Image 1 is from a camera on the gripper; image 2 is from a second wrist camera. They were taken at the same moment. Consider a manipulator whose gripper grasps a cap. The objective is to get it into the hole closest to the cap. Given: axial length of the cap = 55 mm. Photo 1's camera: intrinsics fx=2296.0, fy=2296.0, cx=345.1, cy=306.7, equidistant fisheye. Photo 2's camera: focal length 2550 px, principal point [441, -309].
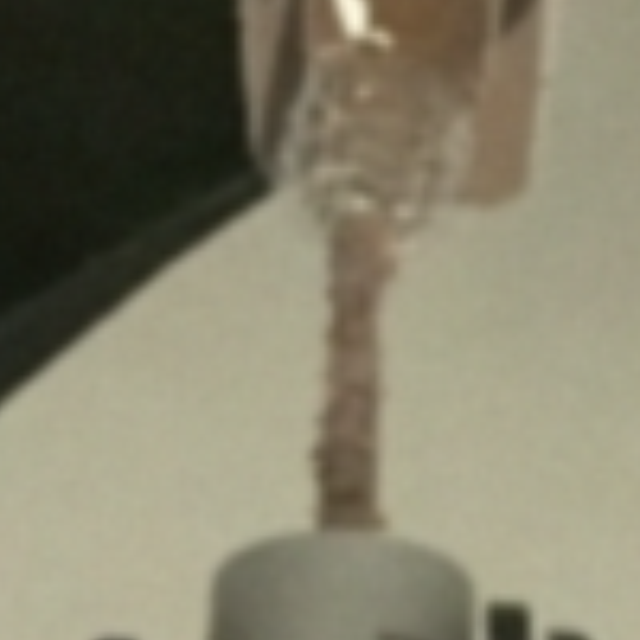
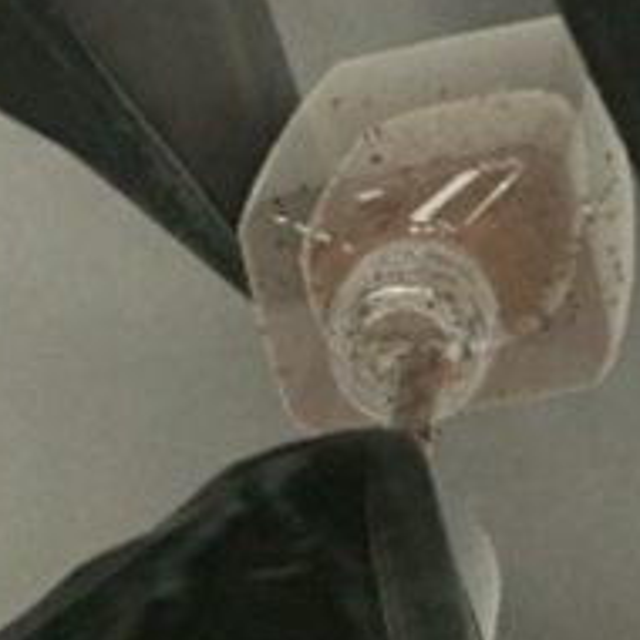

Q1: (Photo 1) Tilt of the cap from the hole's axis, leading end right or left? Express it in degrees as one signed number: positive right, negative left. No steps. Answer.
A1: -6
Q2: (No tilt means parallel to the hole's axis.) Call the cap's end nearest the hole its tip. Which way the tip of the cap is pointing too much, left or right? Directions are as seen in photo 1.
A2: It points too much to the left.
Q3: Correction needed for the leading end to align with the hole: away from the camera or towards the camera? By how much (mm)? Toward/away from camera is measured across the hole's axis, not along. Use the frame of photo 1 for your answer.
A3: 2 mm away
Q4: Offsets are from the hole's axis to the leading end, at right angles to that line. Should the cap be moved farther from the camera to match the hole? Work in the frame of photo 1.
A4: Yes
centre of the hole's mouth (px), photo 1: [362, 218]
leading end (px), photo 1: [362, 217]
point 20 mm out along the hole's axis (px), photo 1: [313, 499]
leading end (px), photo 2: [430, 360]
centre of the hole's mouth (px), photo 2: [405, 355]
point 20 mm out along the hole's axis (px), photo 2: [359, 488]
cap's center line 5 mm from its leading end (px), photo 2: [421, 398]
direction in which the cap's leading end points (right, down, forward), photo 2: [0.11, -0.26, 0.96]
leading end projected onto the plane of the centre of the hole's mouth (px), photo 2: [432, 352]
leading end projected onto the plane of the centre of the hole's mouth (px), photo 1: [365, 200]
